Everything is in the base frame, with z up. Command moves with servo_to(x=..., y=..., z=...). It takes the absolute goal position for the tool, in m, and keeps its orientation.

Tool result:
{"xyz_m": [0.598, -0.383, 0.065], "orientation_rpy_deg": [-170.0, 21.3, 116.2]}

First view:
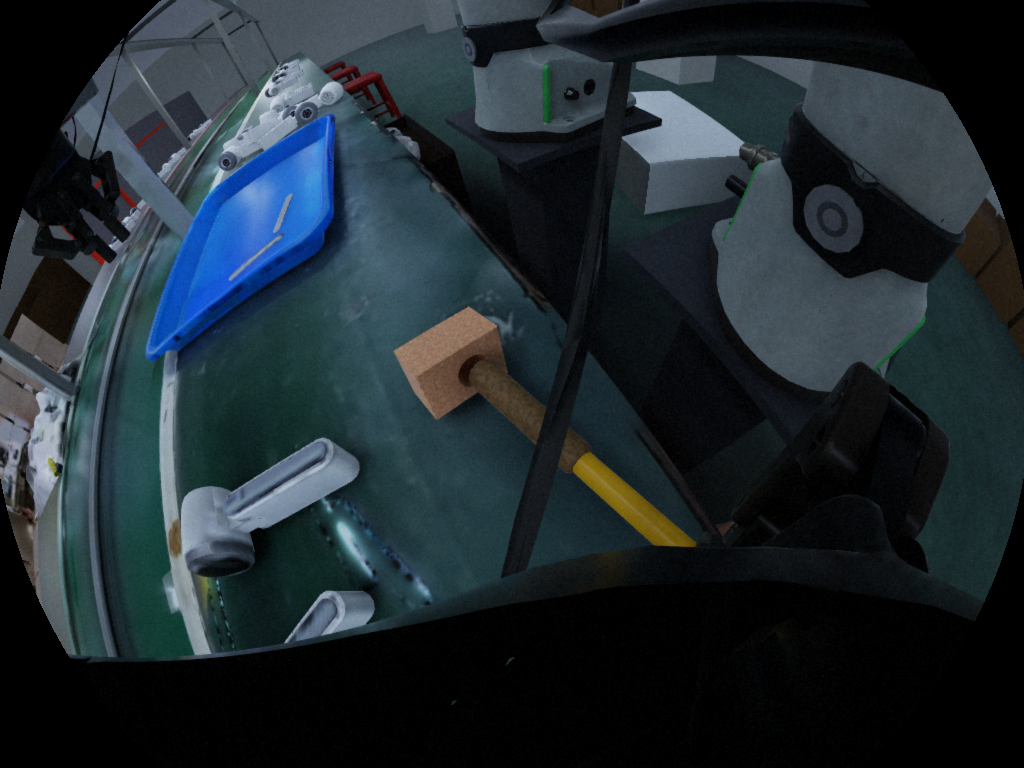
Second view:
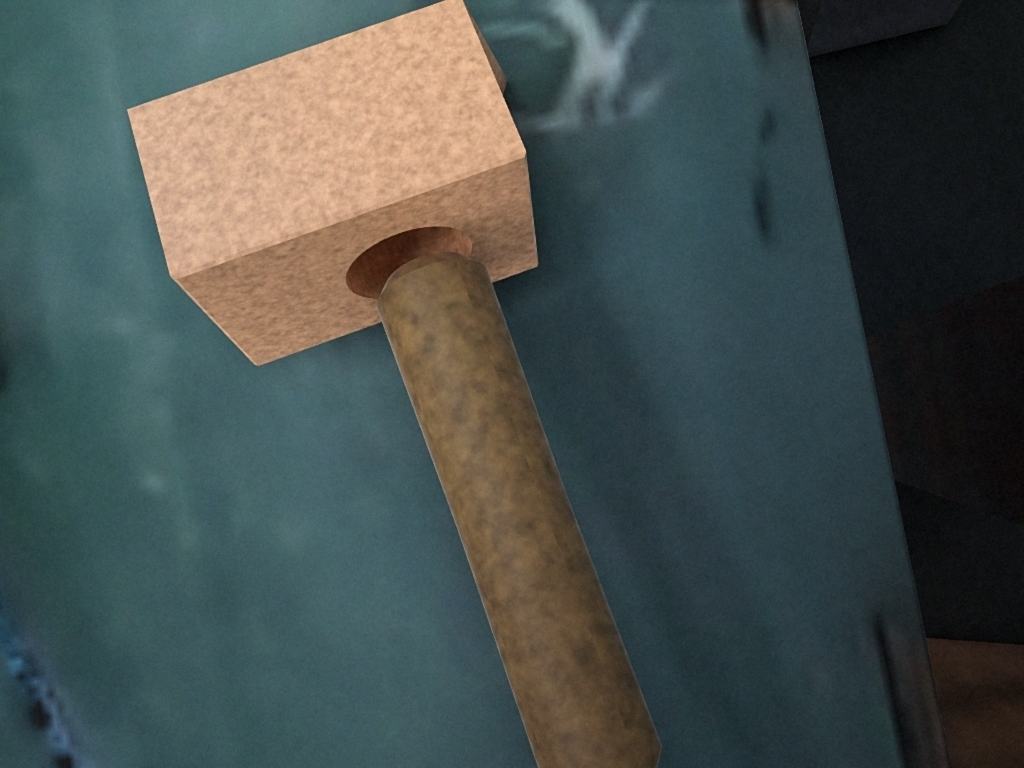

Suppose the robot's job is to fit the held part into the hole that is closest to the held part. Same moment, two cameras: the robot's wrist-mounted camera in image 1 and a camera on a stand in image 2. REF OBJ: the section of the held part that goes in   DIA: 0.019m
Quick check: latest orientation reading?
[-170.0, 21.3, 116.2]
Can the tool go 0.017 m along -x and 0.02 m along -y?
servo_to(x=0.581, y=-0.403, z=0.065)
